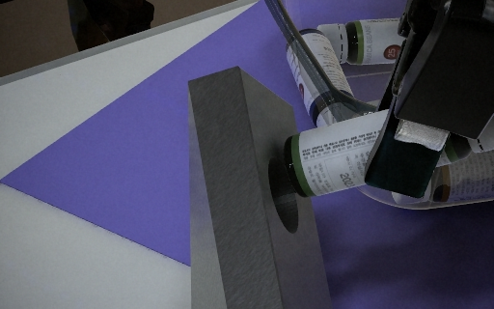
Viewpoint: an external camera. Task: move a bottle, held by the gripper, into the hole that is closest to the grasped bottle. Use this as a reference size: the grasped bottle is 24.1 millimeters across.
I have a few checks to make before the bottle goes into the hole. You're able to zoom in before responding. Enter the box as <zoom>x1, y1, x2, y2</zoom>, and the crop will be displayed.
<zoom>190, 60, 430, 300</zoom>
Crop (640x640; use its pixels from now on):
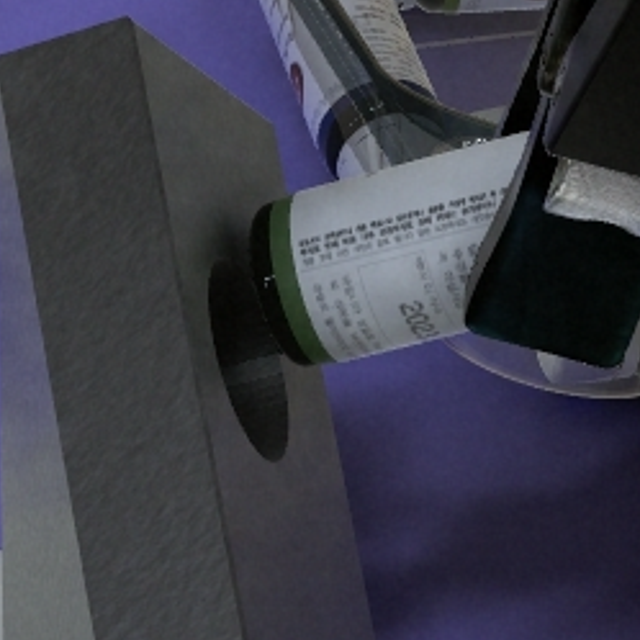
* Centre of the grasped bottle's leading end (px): [274, 288]
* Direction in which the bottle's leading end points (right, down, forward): [-0.92, 0.24, 0.31]
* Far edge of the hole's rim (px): [277, 350]
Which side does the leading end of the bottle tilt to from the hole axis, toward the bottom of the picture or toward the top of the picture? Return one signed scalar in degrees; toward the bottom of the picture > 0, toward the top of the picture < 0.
-1
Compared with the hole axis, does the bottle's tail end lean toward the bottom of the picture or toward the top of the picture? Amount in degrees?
Down, 1°
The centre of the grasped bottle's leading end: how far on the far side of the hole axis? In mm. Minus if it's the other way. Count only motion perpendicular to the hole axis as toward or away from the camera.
14
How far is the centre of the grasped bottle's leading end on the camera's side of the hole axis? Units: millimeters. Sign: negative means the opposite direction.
-14
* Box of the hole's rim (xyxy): [208, 256, 288, 462]
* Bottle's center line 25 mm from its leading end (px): [447, 244]
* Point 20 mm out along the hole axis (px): [390, 321]
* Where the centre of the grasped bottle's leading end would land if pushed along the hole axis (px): [262, 291]
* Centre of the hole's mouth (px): [249, 359]
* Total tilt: 1°
